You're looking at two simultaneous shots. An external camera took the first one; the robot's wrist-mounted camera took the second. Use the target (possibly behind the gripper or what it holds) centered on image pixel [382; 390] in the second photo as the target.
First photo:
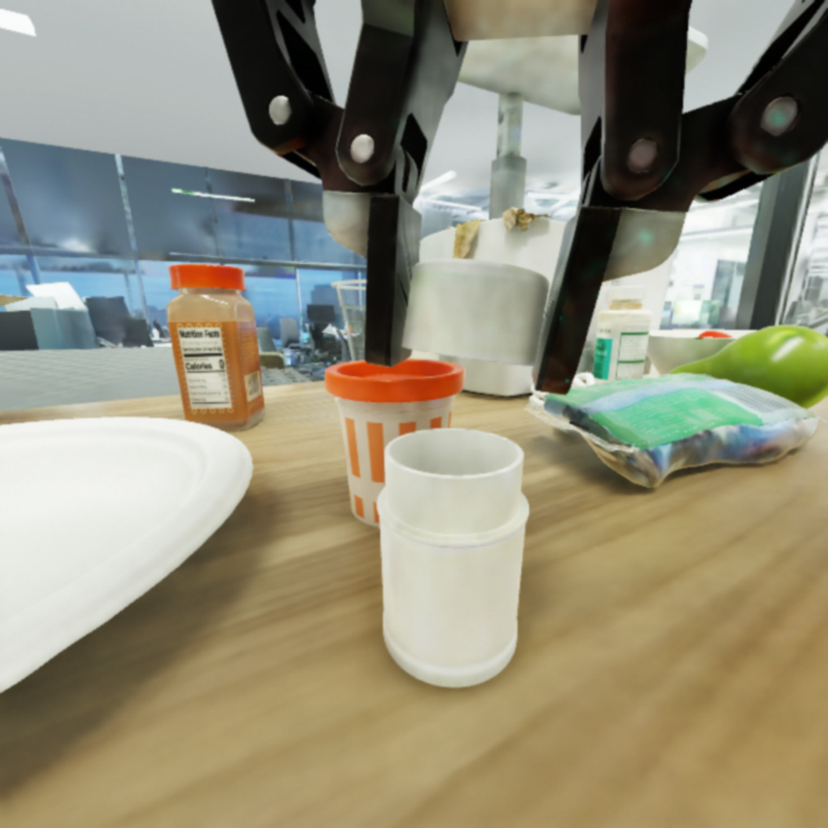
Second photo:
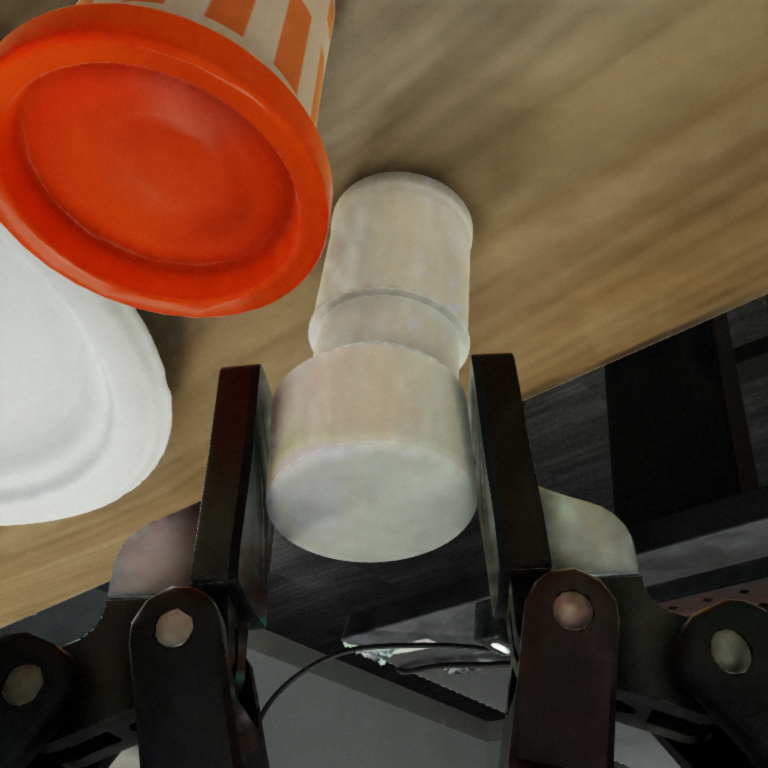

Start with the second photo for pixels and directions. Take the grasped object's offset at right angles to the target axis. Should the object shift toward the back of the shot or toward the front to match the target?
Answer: Toward the back

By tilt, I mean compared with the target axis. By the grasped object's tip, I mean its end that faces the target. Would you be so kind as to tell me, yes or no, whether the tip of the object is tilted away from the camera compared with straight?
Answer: Yes

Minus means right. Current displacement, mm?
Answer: 1.8 mm

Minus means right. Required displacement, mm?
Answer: -1.8 mm

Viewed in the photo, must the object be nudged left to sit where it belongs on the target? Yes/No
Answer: No

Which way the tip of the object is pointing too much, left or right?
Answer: It points too much to the left.

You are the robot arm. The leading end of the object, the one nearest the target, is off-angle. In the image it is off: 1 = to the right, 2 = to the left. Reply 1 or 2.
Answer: 2

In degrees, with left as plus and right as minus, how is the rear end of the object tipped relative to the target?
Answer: -7.0°
